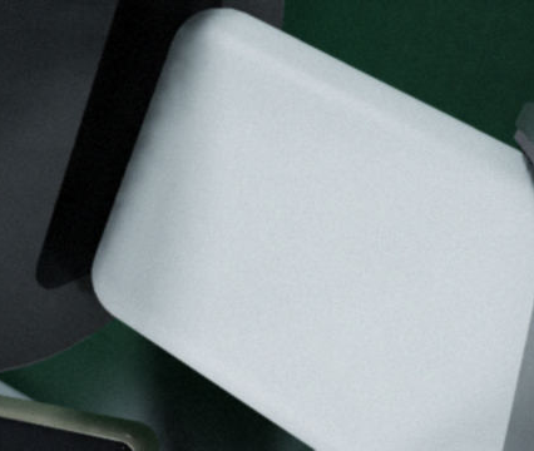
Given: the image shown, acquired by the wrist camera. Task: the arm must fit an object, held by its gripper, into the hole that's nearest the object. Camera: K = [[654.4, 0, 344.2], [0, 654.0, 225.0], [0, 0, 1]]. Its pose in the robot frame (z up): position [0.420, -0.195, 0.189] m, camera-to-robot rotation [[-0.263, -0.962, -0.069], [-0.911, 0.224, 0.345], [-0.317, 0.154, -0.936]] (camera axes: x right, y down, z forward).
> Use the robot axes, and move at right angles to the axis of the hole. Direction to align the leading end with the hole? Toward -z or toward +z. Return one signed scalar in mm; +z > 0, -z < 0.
7.5
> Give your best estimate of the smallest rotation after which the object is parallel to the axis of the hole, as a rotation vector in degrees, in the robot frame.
[1, 0, 1]
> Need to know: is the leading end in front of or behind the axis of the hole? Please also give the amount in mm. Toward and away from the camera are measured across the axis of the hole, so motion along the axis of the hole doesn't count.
8.1 mm behind
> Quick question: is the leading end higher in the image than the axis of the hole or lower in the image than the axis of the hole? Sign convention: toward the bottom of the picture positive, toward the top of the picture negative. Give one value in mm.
0.5
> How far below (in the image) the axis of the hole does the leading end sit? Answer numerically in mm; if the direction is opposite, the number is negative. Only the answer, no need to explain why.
0.5
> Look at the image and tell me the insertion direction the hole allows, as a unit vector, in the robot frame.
[0.66, 0.75, 0.00]
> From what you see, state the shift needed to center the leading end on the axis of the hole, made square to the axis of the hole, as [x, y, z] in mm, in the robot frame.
[2.3, -2.0, 7.5]
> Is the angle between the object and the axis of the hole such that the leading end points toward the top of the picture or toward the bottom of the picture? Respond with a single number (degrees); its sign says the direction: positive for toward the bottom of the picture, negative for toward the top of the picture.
-1.1
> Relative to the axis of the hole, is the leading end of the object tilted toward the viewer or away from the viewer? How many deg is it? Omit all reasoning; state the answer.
0.4° away
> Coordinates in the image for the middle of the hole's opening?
x=135, y=131
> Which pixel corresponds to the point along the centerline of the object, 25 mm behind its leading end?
x=256, y=204
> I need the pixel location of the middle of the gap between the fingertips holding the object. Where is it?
x=472, y=306
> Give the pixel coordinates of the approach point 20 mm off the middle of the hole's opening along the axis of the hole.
x=215, y=175
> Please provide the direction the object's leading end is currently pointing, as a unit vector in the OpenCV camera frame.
[-0.85, -0.48, 0.22]
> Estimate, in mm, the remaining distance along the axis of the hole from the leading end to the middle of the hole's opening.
2.7 mm
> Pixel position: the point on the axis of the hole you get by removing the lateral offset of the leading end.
x=145, y=137
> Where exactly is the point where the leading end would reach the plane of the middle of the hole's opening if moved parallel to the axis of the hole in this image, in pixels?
x=152, y=143
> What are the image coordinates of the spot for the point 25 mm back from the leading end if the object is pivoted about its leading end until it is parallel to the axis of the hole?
x=258, y=202
